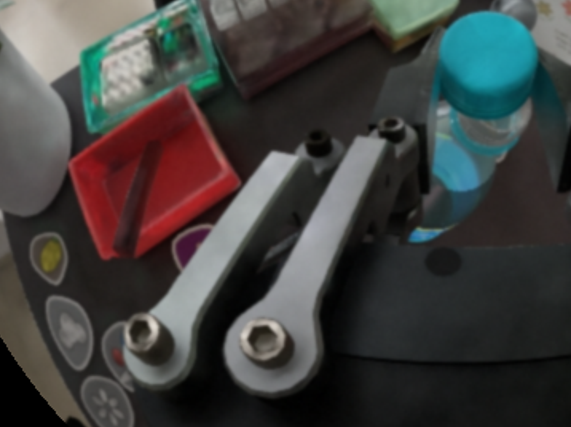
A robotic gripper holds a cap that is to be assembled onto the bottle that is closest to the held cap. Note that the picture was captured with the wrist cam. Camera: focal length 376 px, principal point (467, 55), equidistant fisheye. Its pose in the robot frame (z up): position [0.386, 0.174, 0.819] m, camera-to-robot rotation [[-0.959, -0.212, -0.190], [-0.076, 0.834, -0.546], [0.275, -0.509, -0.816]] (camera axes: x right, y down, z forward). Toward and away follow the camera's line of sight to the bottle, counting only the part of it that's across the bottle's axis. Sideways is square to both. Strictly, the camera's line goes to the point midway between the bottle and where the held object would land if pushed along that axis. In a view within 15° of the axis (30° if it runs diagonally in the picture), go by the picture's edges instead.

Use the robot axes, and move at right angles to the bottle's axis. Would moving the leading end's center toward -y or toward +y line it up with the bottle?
+y

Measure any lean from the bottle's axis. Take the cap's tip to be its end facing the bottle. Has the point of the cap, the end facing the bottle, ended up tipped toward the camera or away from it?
Away from it

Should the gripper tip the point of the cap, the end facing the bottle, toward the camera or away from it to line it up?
Toward the camera

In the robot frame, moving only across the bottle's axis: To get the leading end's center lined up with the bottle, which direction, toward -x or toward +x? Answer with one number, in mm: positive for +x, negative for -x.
-9

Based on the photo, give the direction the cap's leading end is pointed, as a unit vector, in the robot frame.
[-0.25, -0.03, -0.97]

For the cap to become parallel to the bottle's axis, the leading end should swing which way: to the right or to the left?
Left

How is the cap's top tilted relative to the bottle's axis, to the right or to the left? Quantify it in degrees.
Left, 12 deg

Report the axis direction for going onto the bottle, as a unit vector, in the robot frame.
[0.00, 0.00, -1.00]
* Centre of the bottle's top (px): (500, 102)
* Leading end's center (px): (485, 76)
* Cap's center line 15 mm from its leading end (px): (488, 52)
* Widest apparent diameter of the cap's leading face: 96 px
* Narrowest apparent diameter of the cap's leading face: 84 px
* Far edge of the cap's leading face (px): (509, 43)
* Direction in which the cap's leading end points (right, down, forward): [-0.02, 0.52, 0.85]
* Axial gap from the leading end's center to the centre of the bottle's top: 8 mm
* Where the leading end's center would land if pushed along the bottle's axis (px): (478, 87)
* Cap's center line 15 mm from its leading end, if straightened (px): (501, 53)
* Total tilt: 15 deg
